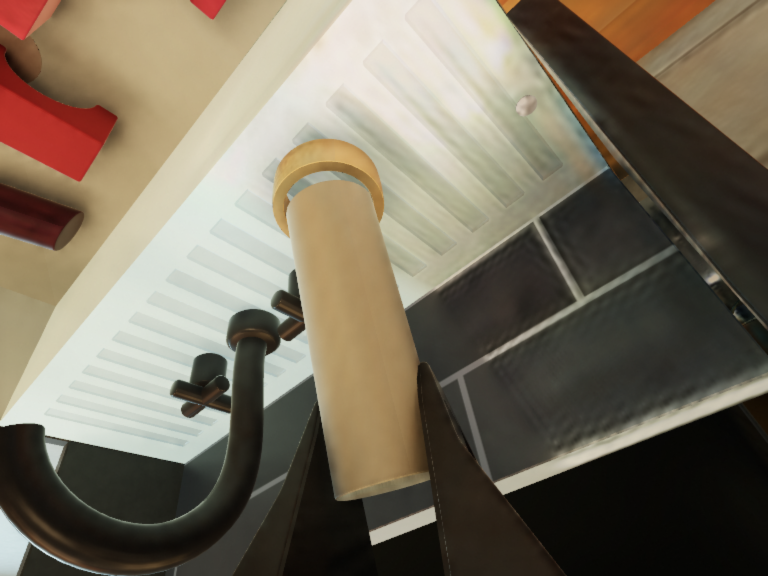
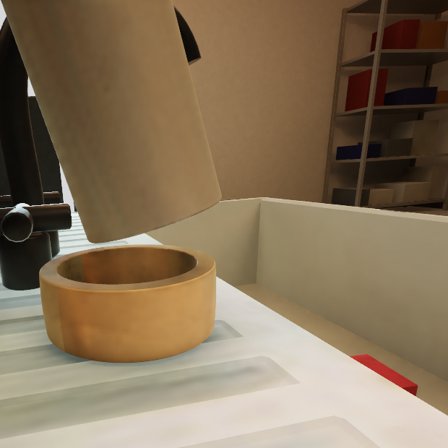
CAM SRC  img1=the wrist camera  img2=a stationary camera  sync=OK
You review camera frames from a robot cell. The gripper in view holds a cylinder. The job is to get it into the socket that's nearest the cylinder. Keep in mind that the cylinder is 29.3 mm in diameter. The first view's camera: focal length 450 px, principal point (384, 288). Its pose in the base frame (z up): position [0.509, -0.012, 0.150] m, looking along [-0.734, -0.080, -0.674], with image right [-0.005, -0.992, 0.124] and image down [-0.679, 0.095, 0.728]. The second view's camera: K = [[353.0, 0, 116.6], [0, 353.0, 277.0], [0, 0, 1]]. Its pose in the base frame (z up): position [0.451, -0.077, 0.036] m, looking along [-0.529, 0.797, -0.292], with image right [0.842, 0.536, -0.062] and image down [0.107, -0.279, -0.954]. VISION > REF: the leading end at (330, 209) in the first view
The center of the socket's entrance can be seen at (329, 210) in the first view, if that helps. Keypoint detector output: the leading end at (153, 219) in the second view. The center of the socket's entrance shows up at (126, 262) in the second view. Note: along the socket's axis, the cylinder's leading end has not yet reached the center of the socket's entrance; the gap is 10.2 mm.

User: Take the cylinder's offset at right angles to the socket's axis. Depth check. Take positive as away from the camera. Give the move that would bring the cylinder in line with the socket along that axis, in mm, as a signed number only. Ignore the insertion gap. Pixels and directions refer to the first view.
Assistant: +7.7

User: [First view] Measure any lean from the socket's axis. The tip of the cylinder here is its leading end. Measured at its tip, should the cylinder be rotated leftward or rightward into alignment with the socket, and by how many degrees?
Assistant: Rightward, 7°

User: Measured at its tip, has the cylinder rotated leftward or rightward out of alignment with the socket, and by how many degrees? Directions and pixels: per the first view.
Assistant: Leftward, 7°

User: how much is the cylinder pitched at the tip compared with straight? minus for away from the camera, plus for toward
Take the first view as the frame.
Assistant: +14°
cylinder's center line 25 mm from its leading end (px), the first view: (344, 271)
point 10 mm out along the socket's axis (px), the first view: (330, 227)
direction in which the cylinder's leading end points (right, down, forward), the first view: [-0.23, -0.85, 0.47]
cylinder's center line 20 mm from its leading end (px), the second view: (123, 124)
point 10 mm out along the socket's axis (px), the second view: (123, 219)
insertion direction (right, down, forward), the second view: [0.06, 0.95, 0.29]
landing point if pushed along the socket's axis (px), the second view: (154, 265)
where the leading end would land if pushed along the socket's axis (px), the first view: (328, 192)
